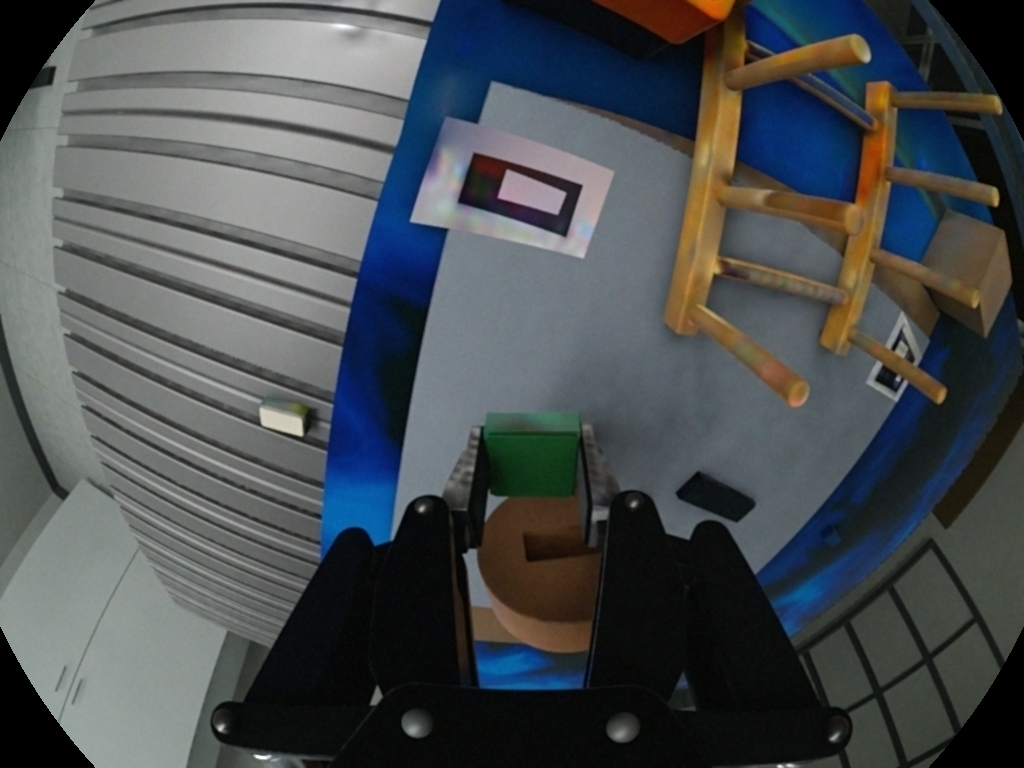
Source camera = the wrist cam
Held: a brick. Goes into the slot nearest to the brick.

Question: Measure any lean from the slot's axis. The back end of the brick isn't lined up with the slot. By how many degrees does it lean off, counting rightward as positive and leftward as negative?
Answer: +4°

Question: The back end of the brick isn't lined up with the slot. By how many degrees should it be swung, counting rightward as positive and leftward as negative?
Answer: -4°

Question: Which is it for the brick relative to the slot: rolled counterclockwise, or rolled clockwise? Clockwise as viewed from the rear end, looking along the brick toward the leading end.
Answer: Clockwise

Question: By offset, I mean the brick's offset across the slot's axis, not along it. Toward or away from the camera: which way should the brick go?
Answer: Toward the camera

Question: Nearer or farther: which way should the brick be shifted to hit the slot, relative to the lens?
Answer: Nearer

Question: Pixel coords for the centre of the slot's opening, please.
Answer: (567, 541)

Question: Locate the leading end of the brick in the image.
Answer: (532, 488)

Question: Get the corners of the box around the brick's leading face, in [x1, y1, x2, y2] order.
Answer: [490, 476, 574, 500]

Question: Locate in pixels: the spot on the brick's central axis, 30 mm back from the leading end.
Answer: (532, 427)

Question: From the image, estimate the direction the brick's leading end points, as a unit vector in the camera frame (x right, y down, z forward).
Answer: [0.03, 0.85, 0.53]

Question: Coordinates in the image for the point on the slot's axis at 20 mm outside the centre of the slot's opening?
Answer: (566, 510)

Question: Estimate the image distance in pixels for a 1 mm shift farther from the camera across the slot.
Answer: 2.0

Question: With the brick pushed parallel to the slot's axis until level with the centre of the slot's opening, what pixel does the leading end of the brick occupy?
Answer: (536, 525)

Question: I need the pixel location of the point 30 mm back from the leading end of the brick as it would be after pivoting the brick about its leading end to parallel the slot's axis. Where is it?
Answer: (525, 426)
